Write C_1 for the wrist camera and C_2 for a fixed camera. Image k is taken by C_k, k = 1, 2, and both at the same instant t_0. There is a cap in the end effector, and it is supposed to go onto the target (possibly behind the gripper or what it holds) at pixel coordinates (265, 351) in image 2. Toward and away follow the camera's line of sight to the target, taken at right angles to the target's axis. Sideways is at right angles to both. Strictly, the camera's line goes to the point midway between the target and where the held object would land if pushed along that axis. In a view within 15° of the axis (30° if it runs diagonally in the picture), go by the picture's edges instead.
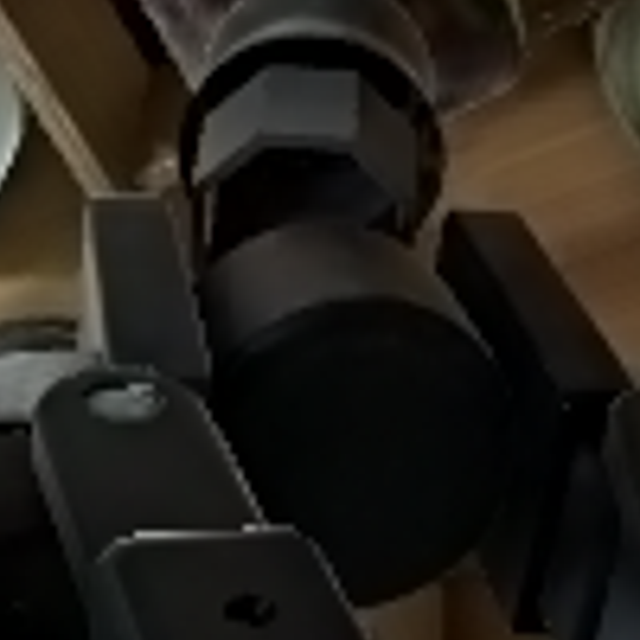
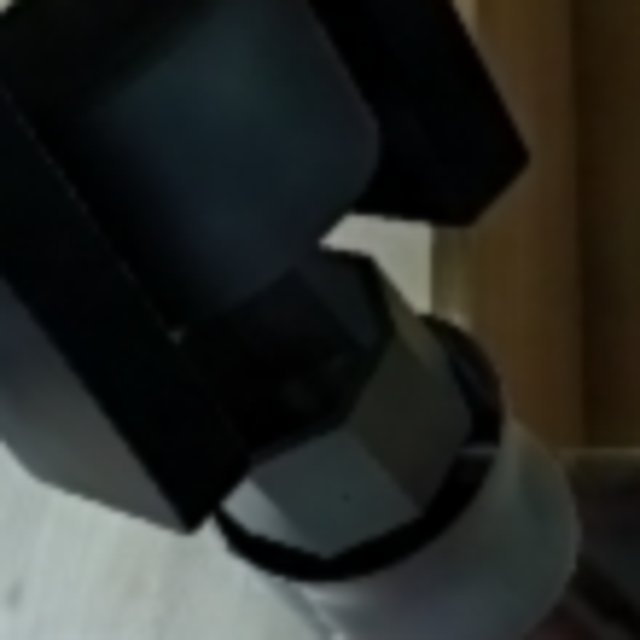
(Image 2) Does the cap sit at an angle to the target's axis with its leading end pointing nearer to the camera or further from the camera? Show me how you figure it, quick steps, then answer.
If it were straight, the cap would be seen about 49° from end-on
It's seen about 64° from end-on
Its tail end leans 64 - 49 = 15° further from the camera, so its leading end points nearer to the camera
=> Nearer
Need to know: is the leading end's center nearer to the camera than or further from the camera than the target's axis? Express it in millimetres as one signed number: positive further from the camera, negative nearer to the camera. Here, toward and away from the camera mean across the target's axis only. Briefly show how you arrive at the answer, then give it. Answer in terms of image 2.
Image 2: leading end at x=209, y=218, target at x=265, y=351
Image 1: leading end at x=314, y=369, target at x=301, y=235
Let g be the gap along the axis, d the offset away from image 2's camera, and s the offset to the right in image 2
s ≈ 3.4 mm
In image 2 it looks 10.0 mm out along the axis: 0.71 g + 0.71 d - 0.01 s = 10.0
In image 1 it looks 11.3 mm out along the axis: 0.51 g - 0.78 d + 0.36 s = 11.3
Solving: g = 16.4 mm, d = -2.2 mm
=> -2.2
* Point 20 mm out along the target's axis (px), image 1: x=289, y=357
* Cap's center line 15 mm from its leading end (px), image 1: x=347, y=448
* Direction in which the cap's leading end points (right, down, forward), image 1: [0.00, -0.42, 0.91]
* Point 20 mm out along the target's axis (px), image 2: x=135, y=206
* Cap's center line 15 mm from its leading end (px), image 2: x=101, y=57
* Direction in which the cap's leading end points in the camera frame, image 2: [0.58, 0.72, 0.39]
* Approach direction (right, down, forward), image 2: [0.61, 0.53, 0.59]
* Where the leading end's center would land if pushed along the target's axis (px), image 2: x=312, y=338
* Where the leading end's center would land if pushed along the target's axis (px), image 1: x=322, y=269
